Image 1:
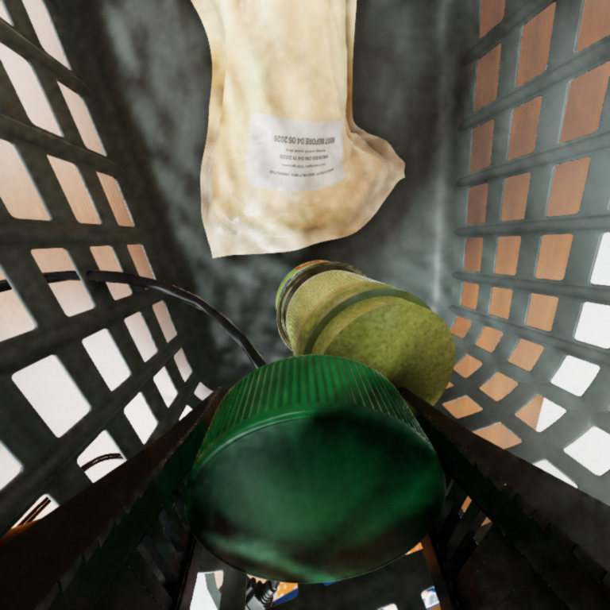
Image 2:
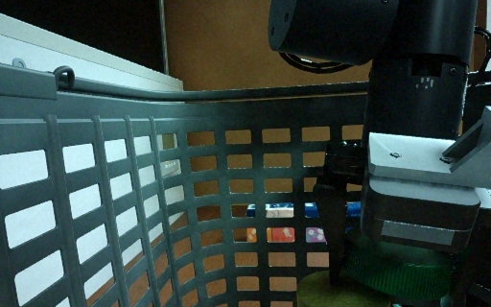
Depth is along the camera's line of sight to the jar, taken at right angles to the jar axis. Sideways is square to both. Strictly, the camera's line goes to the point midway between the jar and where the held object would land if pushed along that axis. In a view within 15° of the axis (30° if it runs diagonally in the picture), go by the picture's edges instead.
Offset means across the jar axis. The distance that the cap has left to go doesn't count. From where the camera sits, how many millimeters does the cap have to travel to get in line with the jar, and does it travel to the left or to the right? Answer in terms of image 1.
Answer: 35.1 mm, to the right
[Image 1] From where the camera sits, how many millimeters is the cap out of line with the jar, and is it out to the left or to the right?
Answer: 35.1 mm, to the left
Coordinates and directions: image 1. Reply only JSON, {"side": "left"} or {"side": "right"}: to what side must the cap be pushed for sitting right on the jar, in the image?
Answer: {"side": "right"}
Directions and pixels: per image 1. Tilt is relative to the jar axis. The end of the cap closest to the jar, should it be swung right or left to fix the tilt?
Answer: It should be swung left.
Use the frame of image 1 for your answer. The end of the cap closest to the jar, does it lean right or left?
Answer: It leans right.
